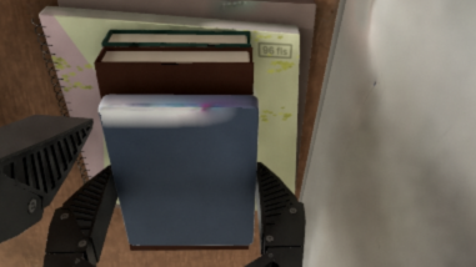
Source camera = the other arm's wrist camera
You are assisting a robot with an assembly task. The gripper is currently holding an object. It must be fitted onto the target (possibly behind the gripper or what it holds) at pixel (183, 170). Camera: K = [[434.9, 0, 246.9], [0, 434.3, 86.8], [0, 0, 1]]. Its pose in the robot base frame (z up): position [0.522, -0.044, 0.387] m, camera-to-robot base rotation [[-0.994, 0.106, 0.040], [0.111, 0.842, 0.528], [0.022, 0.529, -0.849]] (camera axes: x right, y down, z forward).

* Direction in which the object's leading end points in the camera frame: [-0.02, -0.58, 0.81]
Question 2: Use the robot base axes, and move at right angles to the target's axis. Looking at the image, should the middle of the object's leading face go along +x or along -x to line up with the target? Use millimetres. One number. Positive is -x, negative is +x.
-5
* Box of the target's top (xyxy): [92, 61, 254, 251]
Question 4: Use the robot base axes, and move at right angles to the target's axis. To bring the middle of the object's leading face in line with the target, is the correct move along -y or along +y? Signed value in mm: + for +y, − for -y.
6
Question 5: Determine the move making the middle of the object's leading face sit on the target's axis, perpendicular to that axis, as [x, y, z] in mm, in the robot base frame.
[5.4, 6.2, 0.0]
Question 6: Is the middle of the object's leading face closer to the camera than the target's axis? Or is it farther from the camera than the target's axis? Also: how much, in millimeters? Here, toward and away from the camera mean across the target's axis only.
Closer, 7 mm
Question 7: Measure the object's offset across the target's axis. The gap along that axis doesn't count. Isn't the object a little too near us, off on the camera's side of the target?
Yes
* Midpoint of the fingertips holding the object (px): (189, 155)
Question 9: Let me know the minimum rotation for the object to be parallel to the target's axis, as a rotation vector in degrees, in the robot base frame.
[4, -1, 0]
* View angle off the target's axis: 43 deg
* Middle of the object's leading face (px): (187, 172)
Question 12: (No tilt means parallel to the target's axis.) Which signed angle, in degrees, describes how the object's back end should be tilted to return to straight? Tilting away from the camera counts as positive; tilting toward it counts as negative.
-4°
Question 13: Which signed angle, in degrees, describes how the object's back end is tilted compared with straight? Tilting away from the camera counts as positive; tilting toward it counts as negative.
+4°
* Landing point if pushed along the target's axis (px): (188, 164)
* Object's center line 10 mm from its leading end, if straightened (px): (186, 181)
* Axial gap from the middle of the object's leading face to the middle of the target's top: 9 mm
